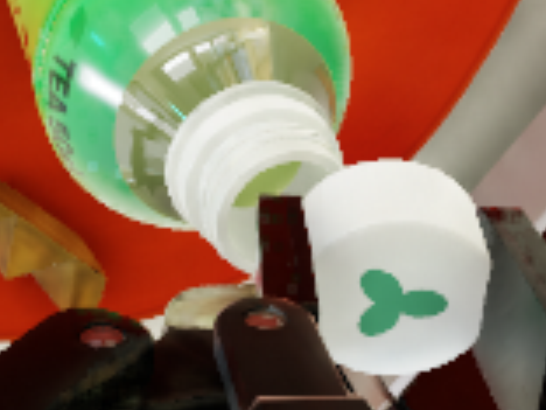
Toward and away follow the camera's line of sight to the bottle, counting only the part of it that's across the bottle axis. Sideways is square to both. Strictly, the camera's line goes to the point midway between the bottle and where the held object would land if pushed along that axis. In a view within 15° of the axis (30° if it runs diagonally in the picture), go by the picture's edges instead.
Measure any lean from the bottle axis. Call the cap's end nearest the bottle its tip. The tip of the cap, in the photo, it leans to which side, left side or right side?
right
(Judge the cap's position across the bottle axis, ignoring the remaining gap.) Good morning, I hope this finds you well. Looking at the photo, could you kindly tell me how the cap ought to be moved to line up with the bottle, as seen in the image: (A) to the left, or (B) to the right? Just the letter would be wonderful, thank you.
A
